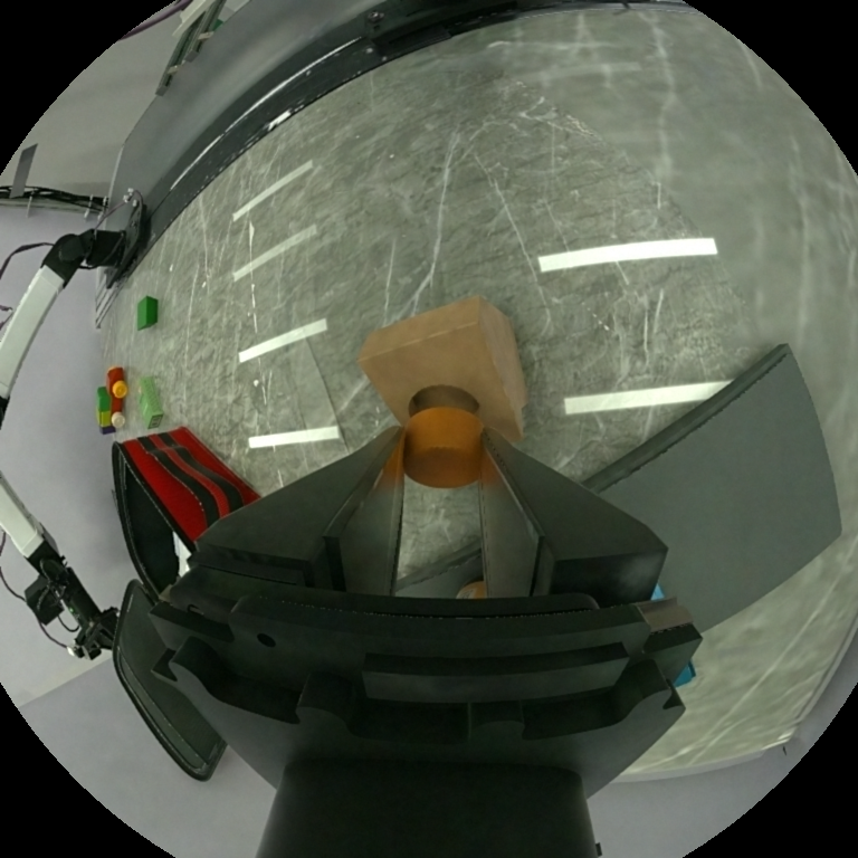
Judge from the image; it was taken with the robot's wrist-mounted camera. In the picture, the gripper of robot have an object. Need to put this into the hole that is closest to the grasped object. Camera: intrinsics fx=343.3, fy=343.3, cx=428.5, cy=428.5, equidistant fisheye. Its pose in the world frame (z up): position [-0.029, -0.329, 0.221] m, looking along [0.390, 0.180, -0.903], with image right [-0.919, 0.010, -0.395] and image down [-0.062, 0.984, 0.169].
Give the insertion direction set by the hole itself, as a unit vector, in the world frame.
[0.19, -0.60, -0.78]

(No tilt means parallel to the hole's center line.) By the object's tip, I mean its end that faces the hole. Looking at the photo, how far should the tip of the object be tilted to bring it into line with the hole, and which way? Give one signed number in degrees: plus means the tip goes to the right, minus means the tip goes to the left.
4.9°

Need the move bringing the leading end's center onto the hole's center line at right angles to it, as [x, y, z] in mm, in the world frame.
[3.0, 4.7, -2.9]

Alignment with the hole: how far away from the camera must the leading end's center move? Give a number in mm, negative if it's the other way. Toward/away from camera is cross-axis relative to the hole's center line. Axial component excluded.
6.1

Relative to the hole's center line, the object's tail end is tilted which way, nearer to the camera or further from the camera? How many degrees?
5.2° further

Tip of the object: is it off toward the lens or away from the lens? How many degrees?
Toward the lens, 5.2°

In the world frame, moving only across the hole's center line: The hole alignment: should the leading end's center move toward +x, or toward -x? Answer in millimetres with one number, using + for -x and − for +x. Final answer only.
-3.0

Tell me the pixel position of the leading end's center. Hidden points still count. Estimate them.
(444, 433)

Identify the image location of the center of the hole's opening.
(444, 413)

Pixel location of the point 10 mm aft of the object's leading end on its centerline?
(444, 457)

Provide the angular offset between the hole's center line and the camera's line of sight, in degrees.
44.8

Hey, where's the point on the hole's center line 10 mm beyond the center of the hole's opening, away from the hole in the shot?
(441, 431)

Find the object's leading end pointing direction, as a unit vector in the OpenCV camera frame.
[0.05, -0.80, 0.60]

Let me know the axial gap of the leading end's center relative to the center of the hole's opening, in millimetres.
16.2

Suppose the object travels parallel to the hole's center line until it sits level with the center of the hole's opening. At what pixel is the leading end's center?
(448, 402)
